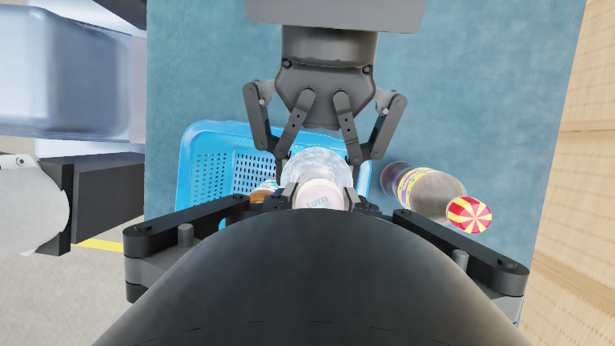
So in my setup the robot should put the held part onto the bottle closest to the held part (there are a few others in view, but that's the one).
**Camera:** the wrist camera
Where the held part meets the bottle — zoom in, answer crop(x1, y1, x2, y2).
crop(280, 140, 380, 240)
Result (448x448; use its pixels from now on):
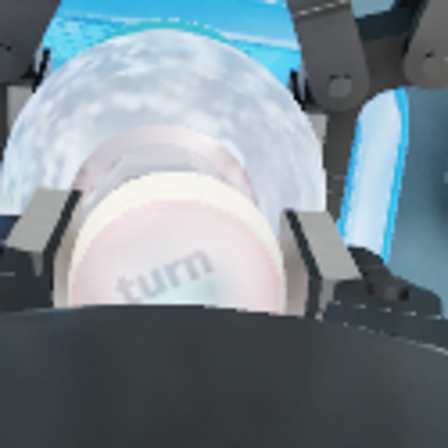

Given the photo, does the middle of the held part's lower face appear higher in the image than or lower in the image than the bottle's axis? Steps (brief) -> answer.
Leading end at (176, 276), bottle at (160, 242)
Gap along the axis ≈ 5.2 mm
Pushed straight on, it lands at (175, 268)
Its miss has a component of 25.7 px toward the bottom of the picture
Scale that way ≈ 6.51 px/mm
Offset = 25.7 / 6.51 = 3.9 mm
Answer: lower

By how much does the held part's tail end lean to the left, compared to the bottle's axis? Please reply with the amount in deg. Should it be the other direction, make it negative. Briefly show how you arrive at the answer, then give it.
Leading end at (176, 276)
10 mm back along its center line: (176, 292)
If it were straight, that would be at (176, 293)
The difference has a component of 0.9 px to the left
At about 7.23 px/mm, that's 0.9 / 7.23 = 0.1 mm
Its tail end leans asin(0.1 / 10) = 1° that way, so its leading end points to the right
Answer: 1
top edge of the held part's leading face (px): (176, 171)
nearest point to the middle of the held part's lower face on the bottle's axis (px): (160, 249)
